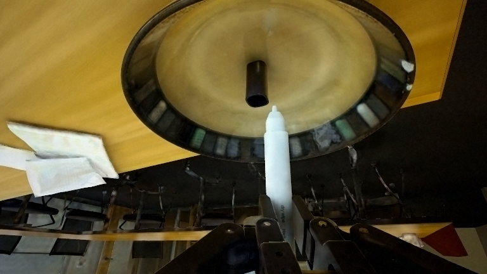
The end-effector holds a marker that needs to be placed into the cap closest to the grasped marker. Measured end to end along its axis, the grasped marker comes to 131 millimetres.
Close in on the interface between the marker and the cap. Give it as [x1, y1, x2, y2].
[230, 80, 330, 180]
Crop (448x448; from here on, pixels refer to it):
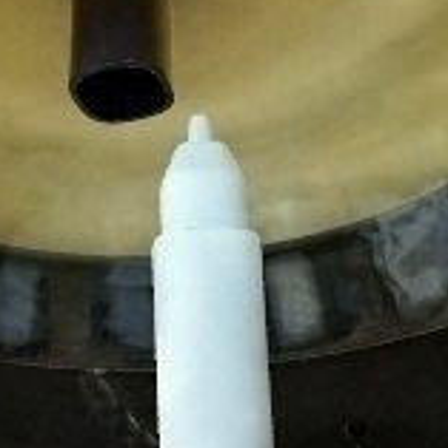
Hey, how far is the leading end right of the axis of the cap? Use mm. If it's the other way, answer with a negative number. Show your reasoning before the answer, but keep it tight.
Leading end at [198, 115], cap at [121, 93]
Gap along the axis ≈ 2.5 mm
Pushed straight in, it lands at [198, 104]
Its miss has a component of 76.6 px right
Scale that way ≈ 5.59 px/mm
Offset = 76.6 / 5.59 = 13.7 mm
=> 13.7
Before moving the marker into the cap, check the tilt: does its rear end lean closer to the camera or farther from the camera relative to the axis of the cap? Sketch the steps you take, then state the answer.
If it were straight, the marker would be seen about 56° from end-on
It's seen about 63° from end-on
Its rear end leans 63 - 56 = 7° farther from the camera, so its leading end points closer to the camera
=> farther
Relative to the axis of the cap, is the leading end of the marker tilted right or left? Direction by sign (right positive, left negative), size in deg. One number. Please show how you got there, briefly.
Leading end at [198, 115]
50 mm back along its center line: [212, 387]
If it were straight, that would be at [211, 376]
The difference has a component of 2.5 px right
At about 6.26 px/mm, that's 2.5 / 6.26 = 0.4 mm
Its rear end leans asin(0.4 / 50) = 0° that way
=> 0
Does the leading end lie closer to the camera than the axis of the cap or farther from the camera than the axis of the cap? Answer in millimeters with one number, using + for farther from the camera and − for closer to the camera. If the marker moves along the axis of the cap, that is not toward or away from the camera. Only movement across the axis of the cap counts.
4.3
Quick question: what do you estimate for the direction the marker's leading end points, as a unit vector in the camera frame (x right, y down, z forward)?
[0.00, -0.94, 0.34]
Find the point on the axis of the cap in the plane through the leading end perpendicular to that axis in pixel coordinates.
[121, 105]
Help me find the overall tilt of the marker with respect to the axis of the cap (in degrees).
7°
